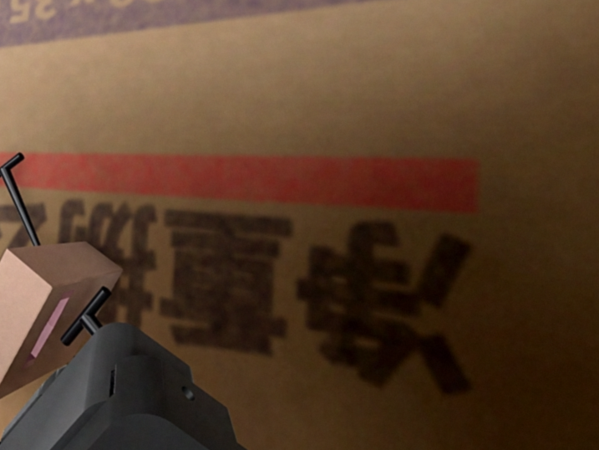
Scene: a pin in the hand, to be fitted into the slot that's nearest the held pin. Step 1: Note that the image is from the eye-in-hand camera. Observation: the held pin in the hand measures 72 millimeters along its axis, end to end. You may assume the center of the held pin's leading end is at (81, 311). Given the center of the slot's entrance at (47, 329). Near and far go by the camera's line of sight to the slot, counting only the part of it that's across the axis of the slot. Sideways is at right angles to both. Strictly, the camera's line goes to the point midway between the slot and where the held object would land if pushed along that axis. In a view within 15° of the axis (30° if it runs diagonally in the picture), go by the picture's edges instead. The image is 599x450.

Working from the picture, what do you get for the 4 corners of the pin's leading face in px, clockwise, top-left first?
(99, 286), (105, 285), (64, 335), (58, 337)
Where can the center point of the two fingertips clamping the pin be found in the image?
(119, 351)
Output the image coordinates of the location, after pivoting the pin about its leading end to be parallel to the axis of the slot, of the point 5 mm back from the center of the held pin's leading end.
(91, 319)
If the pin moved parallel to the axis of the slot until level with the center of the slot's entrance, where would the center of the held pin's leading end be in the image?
(67, 299)
